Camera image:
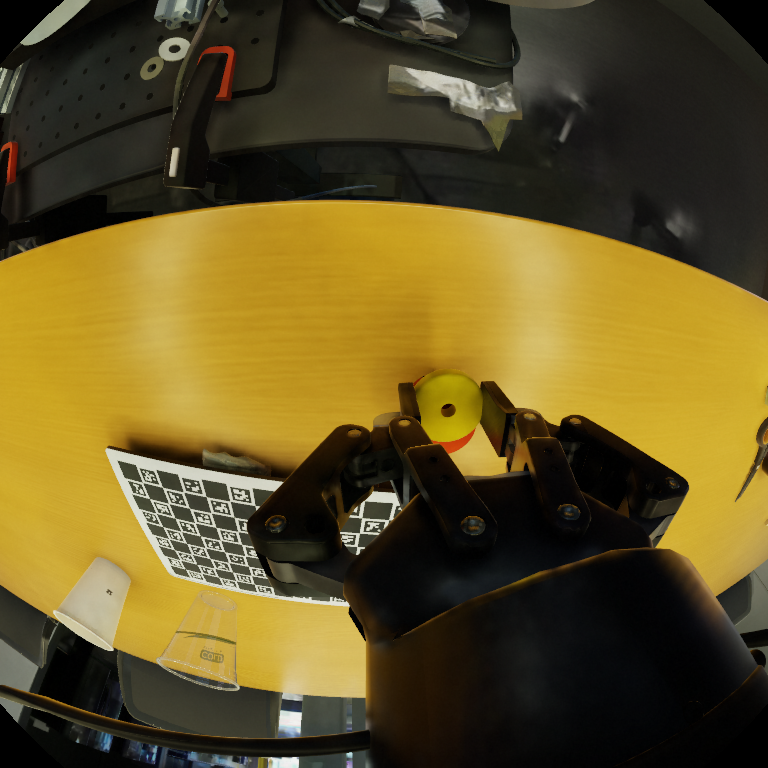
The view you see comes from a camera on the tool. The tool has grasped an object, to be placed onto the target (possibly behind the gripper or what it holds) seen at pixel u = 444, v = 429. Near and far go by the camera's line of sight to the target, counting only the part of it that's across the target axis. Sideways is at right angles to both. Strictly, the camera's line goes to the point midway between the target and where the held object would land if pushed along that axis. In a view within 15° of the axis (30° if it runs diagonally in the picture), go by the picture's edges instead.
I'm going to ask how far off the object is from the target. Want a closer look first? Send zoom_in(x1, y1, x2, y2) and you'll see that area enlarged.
zoom_in(320, 250, 560, 490)
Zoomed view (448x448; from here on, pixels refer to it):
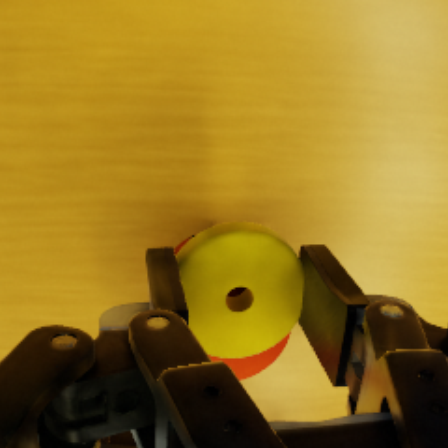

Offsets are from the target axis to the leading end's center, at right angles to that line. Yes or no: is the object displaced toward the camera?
Yes

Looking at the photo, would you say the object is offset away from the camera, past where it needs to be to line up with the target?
No

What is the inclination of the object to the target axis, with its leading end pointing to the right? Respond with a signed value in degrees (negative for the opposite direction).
0

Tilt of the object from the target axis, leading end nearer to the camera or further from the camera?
further
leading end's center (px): (233, 284)
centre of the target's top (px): (231, 334)
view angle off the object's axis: 28 degrees
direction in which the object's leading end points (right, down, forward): [-0.02, -0.39, 0.92]
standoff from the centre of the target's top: 3.7 mm
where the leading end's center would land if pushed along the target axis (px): (230, 278)
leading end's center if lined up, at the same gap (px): (234, 341)
